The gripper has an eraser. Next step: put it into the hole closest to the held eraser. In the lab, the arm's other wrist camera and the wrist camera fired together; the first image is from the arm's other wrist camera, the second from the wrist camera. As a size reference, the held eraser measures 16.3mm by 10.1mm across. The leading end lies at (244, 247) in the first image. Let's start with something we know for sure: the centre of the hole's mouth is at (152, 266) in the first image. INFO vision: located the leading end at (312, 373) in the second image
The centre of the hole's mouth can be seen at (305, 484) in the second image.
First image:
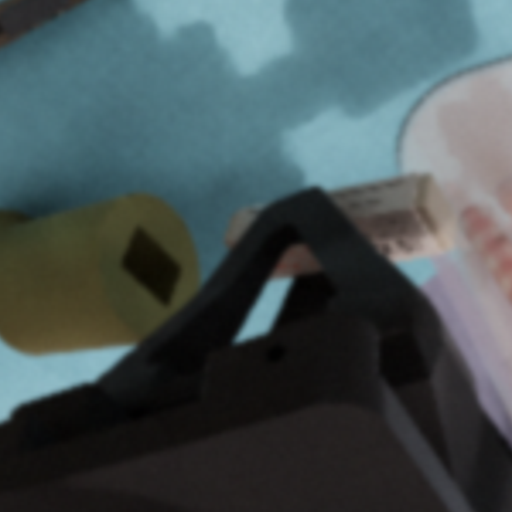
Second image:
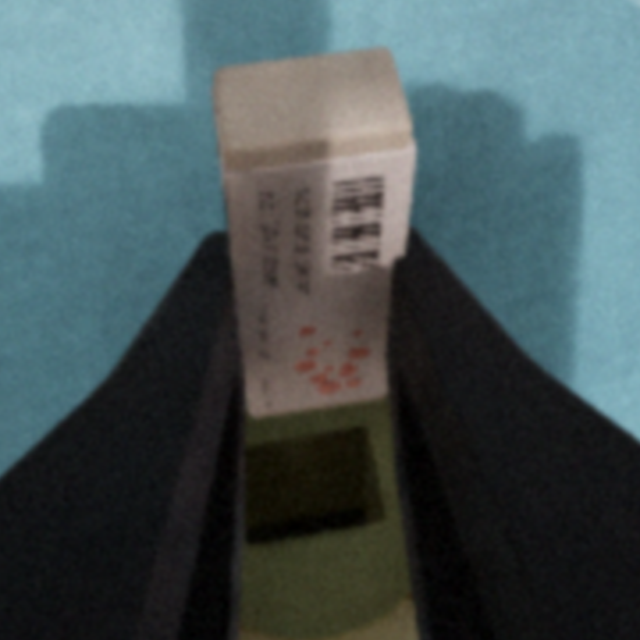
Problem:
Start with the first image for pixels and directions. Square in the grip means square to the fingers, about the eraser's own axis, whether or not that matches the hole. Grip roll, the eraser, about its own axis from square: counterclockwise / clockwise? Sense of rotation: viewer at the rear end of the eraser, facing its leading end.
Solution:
counterclockwise
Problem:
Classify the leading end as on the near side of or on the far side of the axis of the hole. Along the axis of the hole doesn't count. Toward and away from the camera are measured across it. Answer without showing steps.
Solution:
far side
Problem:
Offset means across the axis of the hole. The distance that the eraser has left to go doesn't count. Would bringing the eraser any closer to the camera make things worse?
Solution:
No
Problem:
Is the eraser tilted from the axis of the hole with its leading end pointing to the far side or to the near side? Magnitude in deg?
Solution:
near side, 1°
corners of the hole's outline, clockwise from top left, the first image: (137, 223), (182, 267), (167, 308), (120, 265)
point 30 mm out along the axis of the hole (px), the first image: (248, 247)
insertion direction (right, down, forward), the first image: [-0.79, 0.19, 0.58]
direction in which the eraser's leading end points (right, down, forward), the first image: [-0.81, 0.17, 0.57]
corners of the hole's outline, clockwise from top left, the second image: (228, 449), (367, 425), (387, 520), (240, 547)
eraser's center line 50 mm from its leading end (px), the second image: (311, 101)
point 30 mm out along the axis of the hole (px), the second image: (297, 383)
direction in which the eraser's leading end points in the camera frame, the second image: [0.01, 0.66, 0.75]
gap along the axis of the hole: 2.68 cm
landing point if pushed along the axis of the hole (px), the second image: (317, 463)
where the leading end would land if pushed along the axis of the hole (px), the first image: (160, 263)
